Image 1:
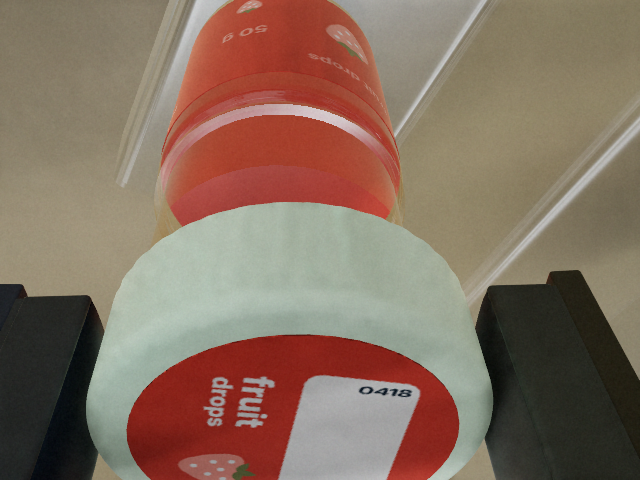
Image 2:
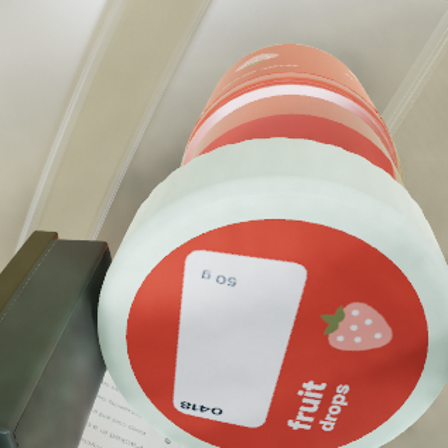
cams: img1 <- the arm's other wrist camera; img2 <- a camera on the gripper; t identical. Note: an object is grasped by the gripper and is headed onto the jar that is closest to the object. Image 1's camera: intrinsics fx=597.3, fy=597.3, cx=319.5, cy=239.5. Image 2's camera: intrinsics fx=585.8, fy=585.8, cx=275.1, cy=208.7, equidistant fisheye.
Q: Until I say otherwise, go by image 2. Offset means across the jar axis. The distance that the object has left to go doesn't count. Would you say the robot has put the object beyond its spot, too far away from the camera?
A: Yes

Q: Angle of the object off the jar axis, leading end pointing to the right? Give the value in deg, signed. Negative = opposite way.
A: 1

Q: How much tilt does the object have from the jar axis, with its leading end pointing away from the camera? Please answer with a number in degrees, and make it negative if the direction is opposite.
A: 0
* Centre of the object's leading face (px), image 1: x=292, y=340
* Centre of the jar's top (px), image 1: x=280, y=273
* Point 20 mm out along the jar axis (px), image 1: x=277, y=361
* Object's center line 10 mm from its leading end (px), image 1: x=292, y=393
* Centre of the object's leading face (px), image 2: x=279, y=292
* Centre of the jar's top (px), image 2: x=292, y=231
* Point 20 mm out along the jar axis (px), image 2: x=294, y=285
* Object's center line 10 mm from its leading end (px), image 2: x=279, y=326
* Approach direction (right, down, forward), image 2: [0.00, -0.41, 0.91]
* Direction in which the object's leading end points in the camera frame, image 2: [0.02, -0.42, 0.91]
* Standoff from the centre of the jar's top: 18.1 mm
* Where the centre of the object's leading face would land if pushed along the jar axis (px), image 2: x=279, y=243
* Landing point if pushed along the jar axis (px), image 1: x=292, y=263
